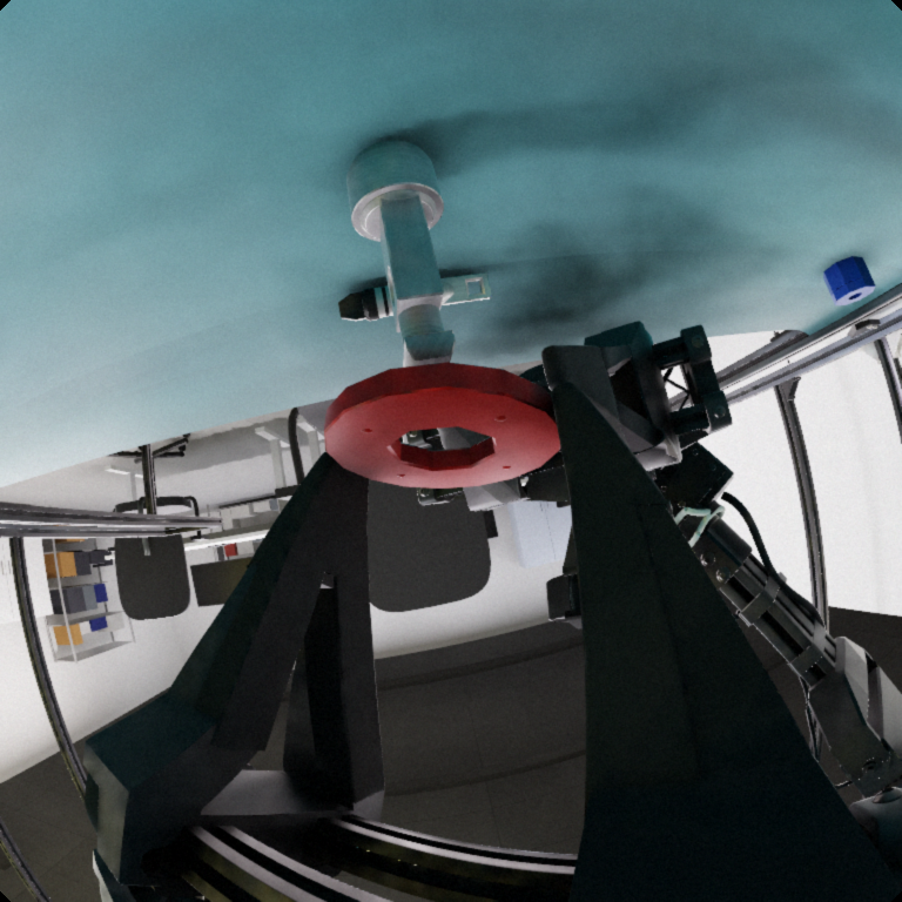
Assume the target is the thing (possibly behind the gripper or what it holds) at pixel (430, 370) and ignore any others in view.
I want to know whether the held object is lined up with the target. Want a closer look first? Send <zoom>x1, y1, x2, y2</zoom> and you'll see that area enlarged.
<zoom>260, 320, 650, 710</zoom>
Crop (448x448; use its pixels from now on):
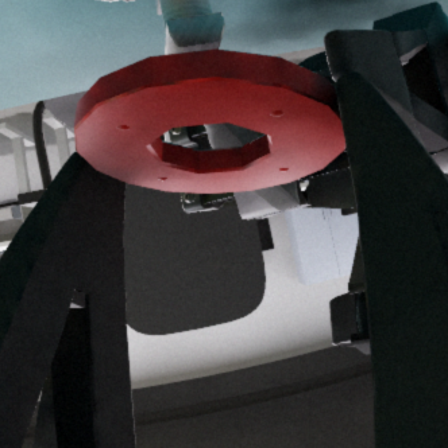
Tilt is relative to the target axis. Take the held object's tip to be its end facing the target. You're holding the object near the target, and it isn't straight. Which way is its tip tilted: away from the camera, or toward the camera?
away
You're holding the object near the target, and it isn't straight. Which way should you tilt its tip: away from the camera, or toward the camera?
toward
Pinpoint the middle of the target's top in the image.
(196, 58)
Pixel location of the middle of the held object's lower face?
(211, 124)
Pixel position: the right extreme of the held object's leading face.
(345, 117)
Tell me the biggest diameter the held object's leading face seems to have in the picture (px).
267
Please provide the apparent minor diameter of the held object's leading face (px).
125
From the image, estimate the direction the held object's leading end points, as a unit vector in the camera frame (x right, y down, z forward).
[-0.02, -0.92, 0.39]
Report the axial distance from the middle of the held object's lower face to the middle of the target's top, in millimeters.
11.7
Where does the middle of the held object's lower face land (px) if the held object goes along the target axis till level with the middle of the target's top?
(197, 57)
